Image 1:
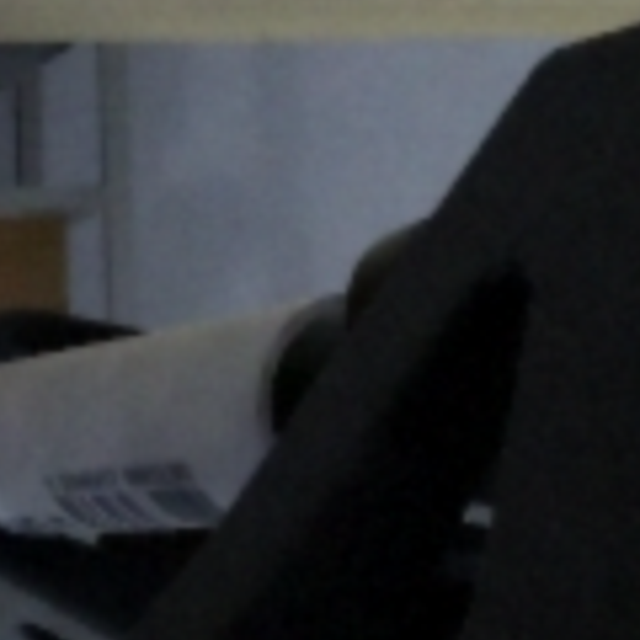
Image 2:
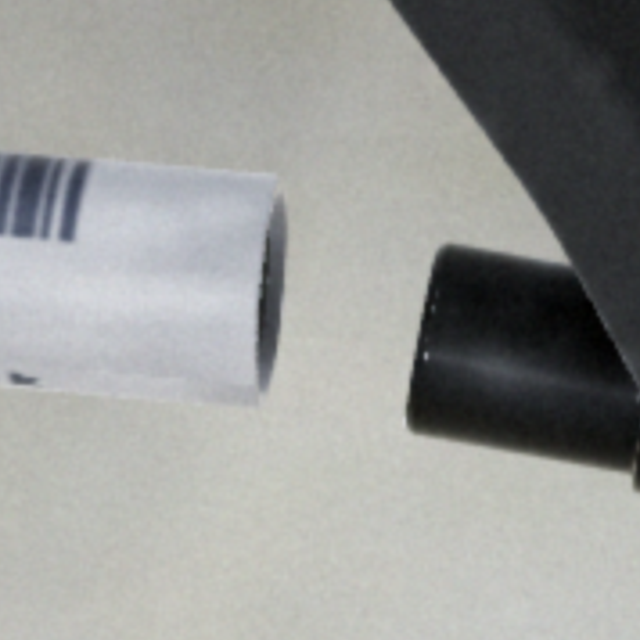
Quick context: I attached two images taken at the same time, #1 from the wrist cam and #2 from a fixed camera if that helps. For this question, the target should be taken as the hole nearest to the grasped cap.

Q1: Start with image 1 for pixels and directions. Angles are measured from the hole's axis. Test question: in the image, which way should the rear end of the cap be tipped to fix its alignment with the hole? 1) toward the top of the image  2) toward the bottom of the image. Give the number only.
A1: 2
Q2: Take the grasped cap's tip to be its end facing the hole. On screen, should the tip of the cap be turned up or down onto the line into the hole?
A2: up
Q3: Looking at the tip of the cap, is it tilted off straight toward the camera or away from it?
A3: Toward
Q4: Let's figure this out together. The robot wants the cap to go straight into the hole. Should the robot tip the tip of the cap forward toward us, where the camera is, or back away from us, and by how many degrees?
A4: Back away from us, 3 degrees.
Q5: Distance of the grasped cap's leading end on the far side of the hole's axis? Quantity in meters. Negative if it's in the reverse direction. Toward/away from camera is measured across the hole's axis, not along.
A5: 0.0001
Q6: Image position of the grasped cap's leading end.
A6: [420, 325]
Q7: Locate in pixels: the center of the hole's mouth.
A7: [354, 404]
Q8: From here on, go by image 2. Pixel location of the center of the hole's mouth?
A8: [271, 292]
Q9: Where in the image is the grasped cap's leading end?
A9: [420, 336]
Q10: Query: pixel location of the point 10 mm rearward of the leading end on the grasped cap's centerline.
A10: [585, 366]
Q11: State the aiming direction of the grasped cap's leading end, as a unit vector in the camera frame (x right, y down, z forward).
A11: [-0.98, -0.18, 0.09]
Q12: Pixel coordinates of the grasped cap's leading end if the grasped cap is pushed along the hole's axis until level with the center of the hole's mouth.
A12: [276, 323]
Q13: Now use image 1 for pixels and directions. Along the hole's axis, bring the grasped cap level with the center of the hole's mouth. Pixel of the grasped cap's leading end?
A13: [348, 337]
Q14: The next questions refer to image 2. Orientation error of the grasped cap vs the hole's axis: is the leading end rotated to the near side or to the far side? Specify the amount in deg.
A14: near side, 4 deg
